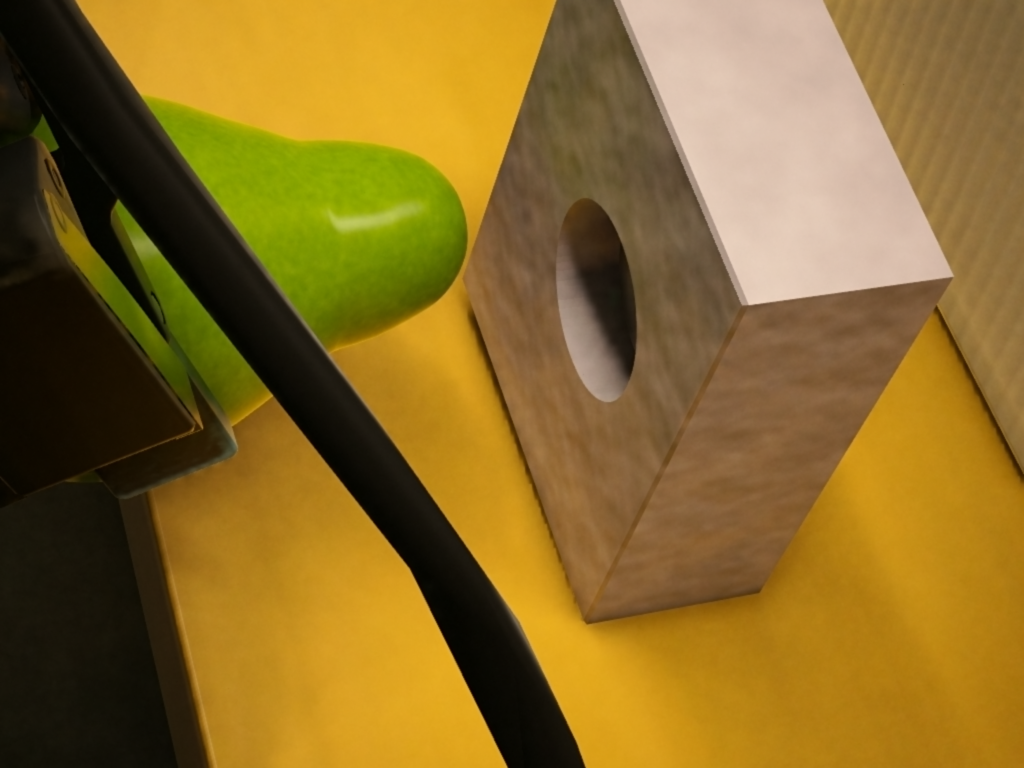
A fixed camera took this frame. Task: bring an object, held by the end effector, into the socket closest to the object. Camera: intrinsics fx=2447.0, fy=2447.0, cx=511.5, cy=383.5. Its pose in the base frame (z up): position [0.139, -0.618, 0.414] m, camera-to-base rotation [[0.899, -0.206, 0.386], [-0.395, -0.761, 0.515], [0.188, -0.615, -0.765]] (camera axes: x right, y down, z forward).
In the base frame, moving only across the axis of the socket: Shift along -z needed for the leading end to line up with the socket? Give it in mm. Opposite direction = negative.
-3.7

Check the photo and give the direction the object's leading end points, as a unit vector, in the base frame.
[0.99, -0.10, 0.09]

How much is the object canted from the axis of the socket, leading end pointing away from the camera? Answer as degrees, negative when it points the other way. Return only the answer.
-4

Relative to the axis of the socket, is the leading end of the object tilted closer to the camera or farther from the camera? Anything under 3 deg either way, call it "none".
closer

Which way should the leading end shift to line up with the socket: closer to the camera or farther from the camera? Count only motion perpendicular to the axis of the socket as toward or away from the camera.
closer

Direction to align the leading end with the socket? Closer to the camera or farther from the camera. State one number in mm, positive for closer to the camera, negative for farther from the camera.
+18.2

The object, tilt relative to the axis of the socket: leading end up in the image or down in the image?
up

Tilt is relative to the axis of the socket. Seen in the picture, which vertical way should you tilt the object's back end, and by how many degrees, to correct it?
Up, 3°

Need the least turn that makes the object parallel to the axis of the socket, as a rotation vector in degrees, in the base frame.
[0, 5, 1]

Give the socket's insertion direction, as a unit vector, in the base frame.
[1.00, -0.09, 0.00]
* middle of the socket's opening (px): [594, 300]
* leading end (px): [460, 221]
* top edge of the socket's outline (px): [582, 198]
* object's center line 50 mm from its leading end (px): [184, 268]
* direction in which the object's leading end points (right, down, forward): [0.95, -0.18, 0.27]
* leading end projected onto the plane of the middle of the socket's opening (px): [545, 211]
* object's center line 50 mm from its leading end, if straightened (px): [186, 254]
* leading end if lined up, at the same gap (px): [506, 312]
